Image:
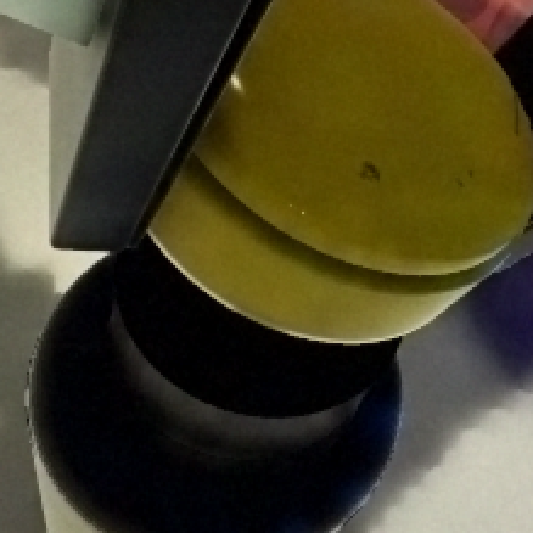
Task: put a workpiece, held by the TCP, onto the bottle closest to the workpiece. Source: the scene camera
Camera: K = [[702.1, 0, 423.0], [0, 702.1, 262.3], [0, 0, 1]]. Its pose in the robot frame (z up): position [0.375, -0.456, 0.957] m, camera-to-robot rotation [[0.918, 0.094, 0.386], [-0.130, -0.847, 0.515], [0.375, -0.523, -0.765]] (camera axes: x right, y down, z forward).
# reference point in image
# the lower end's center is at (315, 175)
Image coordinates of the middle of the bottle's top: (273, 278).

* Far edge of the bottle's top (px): (315, 177)
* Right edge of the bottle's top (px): (406, 331)
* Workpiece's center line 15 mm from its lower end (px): (378, 78)
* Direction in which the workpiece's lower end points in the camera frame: [-0.49, 0.51, 0.70]
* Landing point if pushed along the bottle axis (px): (297, 218)
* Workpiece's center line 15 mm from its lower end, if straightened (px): (358, 74)

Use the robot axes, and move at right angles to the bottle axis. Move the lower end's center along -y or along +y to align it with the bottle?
-y

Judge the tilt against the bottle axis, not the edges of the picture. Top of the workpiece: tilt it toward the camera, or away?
Toward

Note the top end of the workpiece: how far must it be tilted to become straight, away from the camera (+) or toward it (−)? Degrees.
-3°

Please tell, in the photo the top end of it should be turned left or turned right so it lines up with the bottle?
left

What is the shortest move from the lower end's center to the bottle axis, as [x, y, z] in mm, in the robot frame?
[-3.0, -8.4, 0.0]

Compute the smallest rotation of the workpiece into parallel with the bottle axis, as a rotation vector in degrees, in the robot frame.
[1, -8, 0]

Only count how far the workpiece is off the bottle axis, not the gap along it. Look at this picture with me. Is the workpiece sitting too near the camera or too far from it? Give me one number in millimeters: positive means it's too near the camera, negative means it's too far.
-8.9 mm

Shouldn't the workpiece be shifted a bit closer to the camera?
Yes
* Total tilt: 8°
